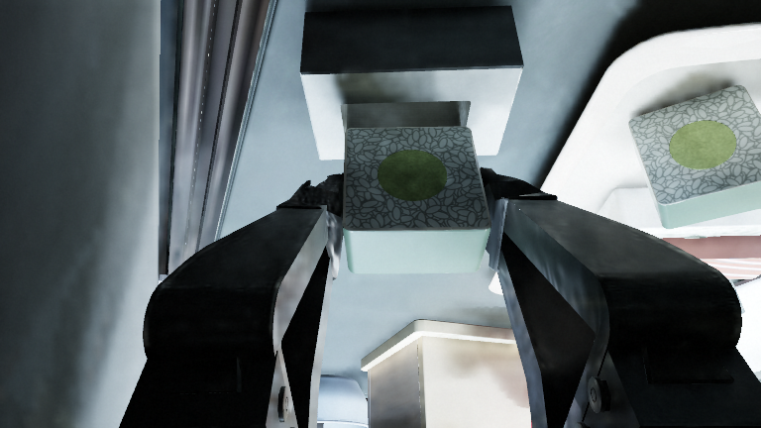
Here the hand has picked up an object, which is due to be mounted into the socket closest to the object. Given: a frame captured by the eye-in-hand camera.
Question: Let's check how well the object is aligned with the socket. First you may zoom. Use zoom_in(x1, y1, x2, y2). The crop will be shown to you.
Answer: zoom_in(260, 70, 500, 310)
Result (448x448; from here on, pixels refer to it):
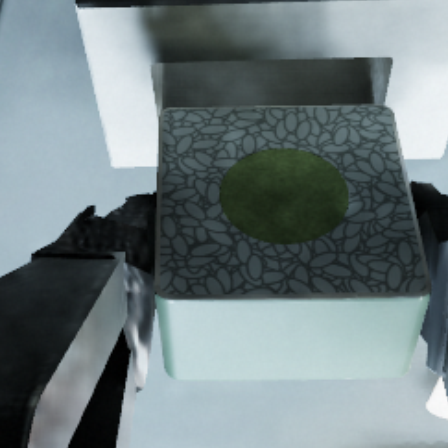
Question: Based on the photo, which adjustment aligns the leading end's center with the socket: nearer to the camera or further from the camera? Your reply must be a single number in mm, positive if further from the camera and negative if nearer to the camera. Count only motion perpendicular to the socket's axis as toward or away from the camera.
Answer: -1.7
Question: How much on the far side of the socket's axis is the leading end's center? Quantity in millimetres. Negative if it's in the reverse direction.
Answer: 1.7
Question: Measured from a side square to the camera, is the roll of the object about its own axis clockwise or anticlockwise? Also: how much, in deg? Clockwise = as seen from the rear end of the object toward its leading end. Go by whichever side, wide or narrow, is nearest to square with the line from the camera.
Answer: clockwise, 4°
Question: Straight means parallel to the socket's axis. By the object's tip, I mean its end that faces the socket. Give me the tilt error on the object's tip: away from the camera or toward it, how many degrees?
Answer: Away from the camera, 7°
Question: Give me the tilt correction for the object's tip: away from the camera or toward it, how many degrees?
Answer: Toward the camera, 7°
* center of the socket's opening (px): (270,105)
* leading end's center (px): (274,148)
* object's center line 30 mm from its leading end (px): (282,299)
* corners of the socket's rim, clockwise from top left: (149,63), (394,55), (377,143), (161,149)
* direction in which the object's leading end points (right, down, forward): [-0.01, -0.80, 0.60]
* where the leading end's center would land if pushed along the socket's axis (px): (272,112)
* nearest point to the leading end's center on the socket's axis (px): (272,142)
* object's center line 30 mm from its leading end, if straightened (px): (282,313)
